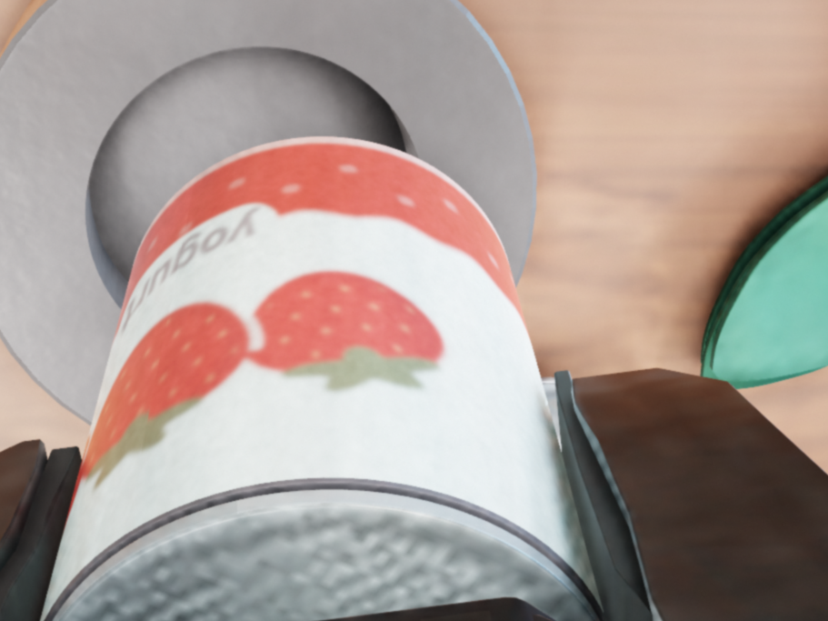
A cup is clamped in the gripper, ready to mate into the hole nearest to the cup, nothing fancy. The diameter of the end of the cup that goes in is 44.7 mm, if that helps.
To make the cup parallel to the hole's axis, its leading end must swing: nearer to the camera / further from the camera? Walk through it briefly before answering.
Leading end at (322, 307)
30 mm back along its center line: (323, 471)
If it were straight, that would be at (362, 431)
The difference has a component of 30.8 px further from the camera
At about 9.1 px/mm, that's 30.8 / 9.1 = 3.4 mm
Its rear end leans asin(3.4 / 30) = 7° that way, so its leading end points nearer to the camera
Answer: further
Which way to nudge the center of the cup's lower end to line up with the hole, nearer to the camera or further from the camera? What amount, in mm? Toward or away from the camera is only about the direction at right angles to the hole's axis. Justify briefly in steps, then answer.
Leading end at (322, 307), hole at (259, 214)
Gap along the axis ≈ 32.8 mm
Pushed straight in, it lands at (292, 216)
Its miss has a component of 10.4 px further from the camera
Scale that way ≈ 6.72 px/mm
Offset = 10.4 / 6.72 = 1.5 mm
Answer: nearer, 1.5 mm
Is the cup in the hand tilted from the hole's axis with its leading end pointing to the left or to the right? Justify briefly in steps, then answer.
Leading end at (322, 307)
30 mm back along its center line: (323, 471)
If it were straight, that would be at (362, 431)
The difference has a component of 48.6 px to the left
At about 10.49 px/mm, that's 48.6 / 10.49 = 4.6 mm
Its rear end leans asin(4.6 / 30) = 9° that way, so its leading end points to the right
Answer: right
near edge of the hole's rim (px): (211, 53)
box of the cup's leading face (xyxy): [129, 133, 512, 458]
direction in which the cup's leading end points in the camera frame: [-0.04, -0.48, 0.88]
